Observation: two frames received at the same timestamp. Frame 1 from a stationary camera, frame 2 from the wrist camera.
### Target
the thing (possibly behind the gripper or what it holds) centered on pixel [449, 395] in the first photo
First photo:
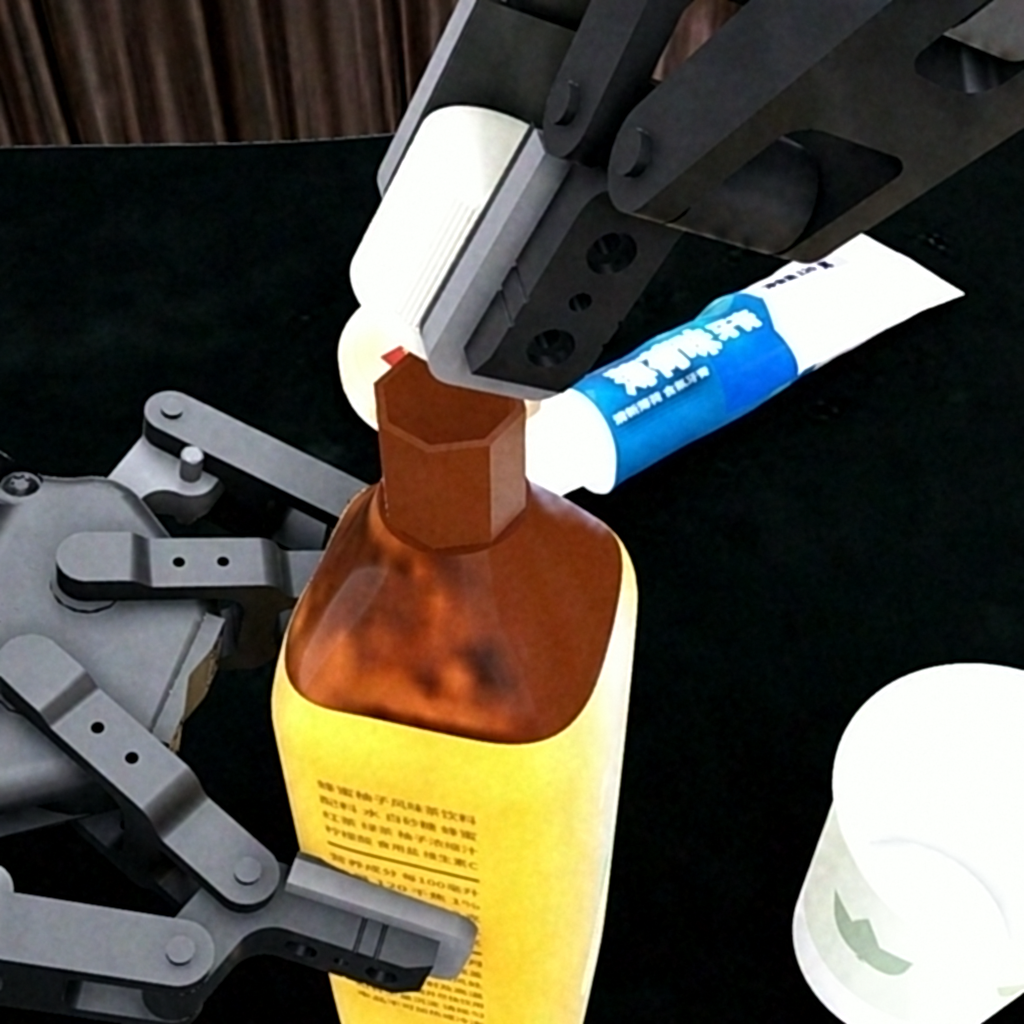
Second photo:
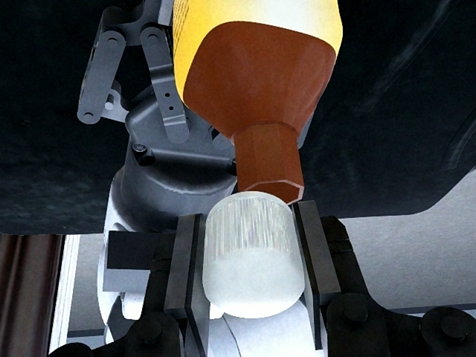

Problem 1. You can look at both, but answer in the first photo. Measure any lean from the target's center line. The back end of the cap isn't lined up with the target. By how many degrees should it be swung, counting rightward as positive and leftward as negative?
-27°
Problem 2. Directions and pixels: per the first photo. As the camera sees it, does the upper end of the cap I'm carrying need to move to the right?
No
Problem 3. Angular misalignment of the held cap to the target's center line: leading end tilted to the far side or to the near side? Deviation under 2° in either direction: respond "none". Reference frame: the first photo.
Near side
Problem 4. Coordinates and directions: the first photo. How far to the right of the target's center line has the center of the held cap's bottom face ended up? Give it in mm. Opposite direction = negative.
-0.3
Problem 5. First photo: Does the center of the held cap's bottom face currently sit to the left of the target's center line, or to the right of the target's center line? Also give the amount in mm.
Left, 0.3 mm
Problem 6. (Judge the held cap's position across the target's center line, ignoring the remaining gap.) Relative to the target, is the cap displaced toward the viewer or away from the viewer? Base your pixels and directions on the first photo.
Away from the viewer
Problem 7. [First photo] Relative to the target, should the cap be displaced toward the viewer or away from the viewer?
Toward the viewer
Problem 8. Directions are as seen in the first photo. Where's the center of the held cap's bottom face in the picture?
(442, 306)
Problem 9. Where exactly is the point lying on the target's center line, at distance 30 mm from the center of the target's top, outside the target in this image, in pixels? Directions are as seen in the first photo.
(441, 233)
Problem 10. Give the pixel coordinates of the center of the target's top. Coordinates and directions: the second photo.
(270, 195)
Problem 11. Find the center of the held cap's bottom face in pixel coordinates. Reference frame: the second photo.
(250, 226)
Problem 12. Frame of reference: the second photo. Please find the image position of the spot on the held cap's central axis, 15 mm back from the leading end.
(252, 260)
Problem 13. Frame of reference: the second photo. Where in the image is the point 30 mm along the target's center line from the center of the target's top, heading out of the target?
(281, 284)
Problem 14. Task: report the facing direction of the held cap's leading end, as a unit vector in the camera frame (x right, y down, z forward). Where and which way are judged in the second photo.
[-0.02, -0.57, 0.82]
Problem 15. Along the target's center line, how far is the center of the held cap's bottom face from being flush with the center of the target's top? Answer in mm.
10.7 mm
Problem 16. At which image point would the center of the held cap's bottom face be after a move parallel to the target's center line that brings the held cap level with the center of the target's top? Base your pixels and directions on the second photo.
(247, 197)
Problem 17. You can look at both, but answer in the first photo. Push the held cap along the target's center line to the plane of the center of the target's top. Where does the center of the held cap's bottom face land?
(445, 359)
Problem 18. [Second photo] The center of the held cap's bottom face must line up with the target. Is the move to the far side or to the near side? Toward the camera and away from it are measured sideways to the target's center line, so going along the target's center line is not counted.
Far side
